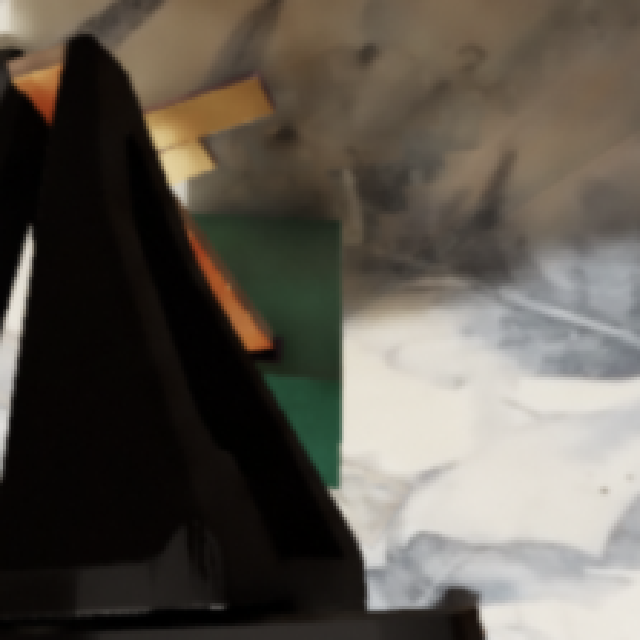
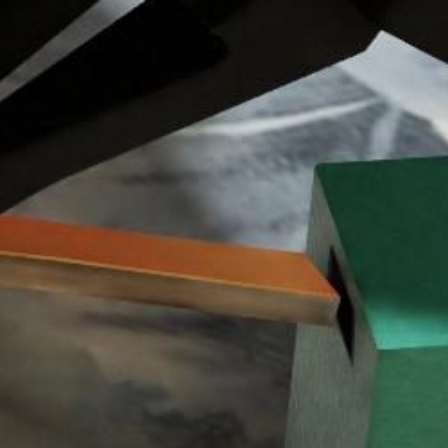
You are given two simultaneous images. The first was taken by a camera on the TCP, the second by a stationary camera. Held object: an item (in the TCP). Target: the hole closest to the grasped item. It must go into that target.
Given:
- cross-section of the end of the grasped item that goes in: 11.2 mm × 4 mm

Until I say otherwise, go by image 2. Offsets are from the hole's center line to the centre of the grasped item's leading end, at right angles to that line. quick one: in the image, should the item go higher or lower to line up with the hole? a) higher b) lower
b
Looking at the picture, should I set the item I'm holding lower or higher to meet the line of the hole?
lower
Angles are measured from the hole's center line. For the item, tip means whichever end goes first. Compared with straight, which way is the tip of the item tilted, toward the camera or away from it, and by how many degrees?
Away from the camera, 28°
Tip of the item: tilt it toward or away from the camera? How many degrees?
Toward, 28°
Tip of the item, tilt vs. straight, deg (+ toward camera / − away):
-28°
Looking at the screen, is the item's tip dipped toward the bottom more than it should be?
Yes
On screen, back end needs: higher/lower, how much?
Lower, 8°
